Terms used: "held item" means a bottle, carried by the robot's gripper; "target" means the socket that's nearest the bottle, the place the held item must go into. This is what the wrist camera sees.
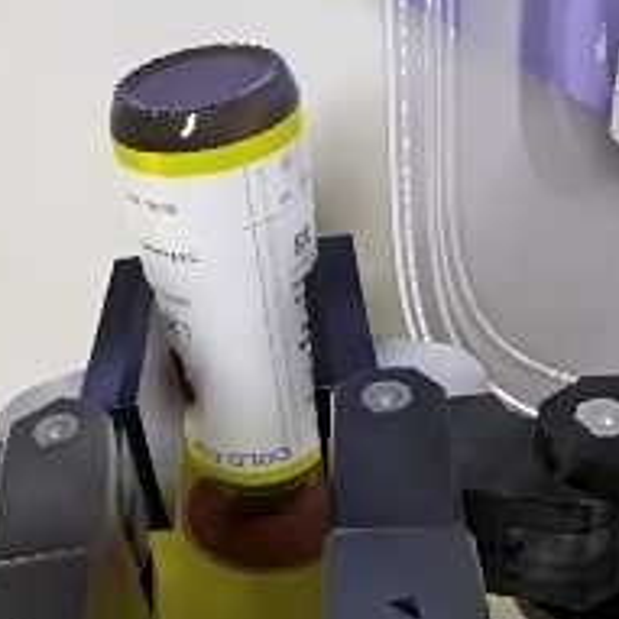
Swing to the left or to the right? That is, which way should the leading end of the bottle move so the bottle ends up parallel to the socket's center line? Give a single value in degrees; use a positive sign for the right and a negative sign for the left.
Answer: -2
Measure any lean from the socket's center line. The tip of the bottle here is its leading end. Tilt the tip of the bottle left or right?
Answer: Left
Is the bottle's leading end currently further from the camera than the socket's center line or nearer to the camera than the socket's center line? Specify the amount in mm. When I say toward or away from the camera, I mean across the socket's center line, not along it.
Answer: 4.0 mm further
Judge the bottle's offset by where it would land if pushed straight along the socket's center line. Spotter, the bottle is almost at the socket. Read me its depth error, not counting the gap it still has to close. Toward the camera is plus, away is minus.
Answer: -4.0 mm
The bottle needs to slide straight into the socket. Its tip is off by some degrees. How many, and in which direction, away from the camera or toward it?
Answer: 6 degrees, away from the camera.
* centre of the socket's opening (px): (271, 505)
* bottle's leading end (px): (268, 476)
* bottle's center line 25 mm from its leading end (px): (249, 366)
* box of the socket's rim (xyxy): [187, 451, 357, 567]
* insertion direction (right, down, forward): [0.14, 0.79, 0.60]
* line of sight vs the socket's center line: 48°
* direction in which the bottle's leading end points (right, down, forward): [0.16, 0.72, 0.68]
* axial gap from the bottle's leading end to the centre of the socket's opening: 3.2 mm
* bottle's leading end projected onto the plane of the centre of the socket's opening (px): (270, 490)
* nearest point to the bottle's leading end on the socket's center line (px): (270, 491)
